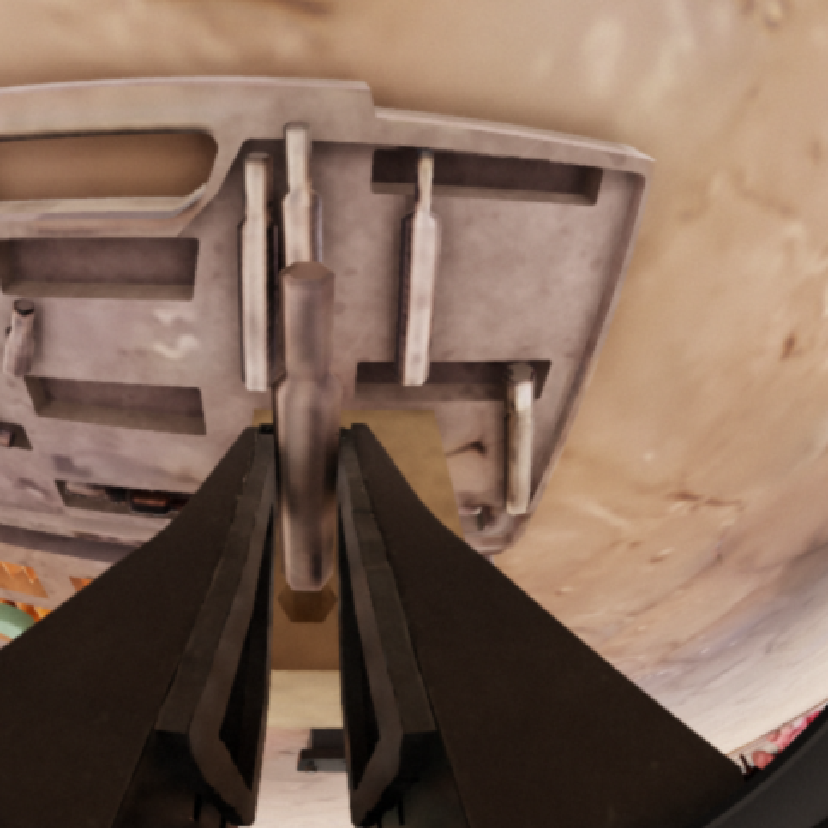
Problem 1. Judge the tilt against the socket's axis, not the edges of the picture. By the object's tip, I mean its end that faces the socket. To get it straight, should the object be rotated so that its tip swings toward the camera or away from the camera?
Away from the camera
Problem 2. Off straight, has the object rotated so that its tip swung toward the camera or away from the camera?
Toward the camera
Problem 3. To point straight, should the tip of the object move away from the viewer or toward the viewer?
away
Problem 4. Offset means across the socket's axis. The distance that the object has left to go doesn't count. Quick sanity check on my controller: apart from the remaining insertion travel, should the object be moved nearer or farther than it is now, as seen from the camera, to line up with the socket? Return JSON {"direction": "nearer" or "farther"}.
{"direction": "farther"}
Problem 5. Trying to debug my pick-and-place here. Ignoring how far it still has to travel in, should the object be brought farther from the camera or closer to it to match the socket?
Farther
